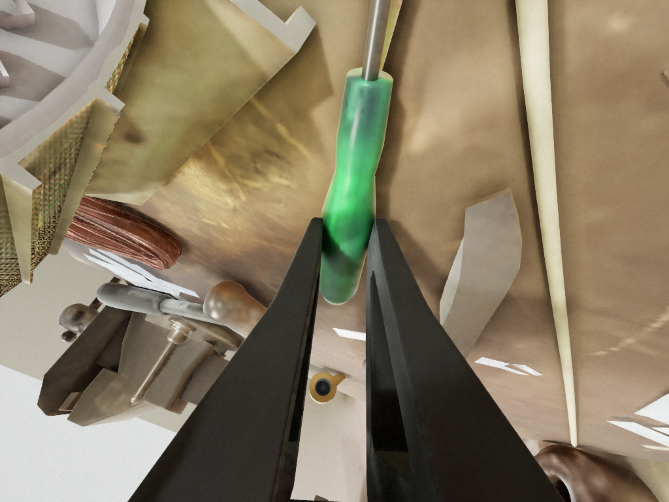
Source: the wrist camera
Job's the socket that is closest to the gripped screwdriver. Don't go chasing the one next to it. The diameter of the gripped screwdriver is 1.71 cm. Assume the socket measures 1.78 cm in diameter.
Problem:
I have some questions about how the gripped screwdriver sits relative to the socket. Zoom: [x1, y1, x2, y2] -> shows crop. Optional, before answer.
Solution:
[170, 180, 450, 460]
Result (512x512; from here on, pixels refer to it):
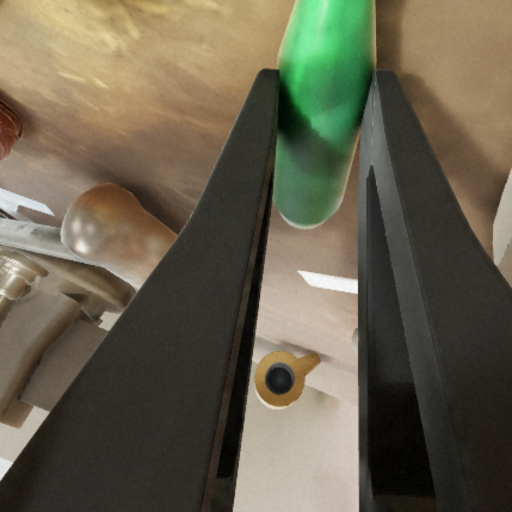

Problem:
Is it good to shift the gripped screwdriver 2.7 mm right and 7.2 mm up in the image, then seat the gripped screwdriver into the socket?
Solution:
No. That move goes the wrong way. Tilt the gripped screwdriver's rear end 4° down in the image, pivoting on its leading end. Shift the gripped screwdriver 2.7 mm right and 7.2 mm down in the image. Then guide it straight in.

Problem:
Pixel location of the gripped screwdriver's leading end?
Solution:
[304, 207]

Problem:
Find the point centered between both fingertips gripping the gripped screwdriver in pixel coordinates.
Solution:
[323, 90]

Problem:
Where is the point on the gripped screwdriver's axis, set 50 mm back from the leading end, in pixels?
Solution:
[325, 70]

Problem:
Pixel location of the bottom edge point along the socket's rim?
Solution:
[279, 393]

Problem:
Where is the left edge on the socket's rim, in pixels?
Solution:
[266, 378]

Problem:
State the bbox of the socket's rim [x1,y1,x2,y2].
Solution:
[266, 363, 293, 393]

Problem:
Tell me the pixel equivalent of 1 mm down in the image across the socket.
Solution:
1.7

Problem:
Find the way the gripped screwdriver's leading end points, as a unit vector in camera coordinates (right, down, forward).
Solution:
[-0.07, 0.59, 0.80]

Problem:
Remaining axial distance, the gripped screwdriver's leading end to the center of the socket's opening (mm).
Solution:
Can't tell exactly when looking along the axis: about 223 to 261 mm. A side view would help.

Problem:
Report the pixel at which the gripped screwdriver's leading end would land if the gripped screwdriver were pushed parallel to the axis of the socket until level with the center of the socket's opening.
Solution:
[275, 366]

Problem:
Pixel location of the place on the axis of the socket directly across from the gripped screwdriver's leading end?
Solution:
[315, 235]
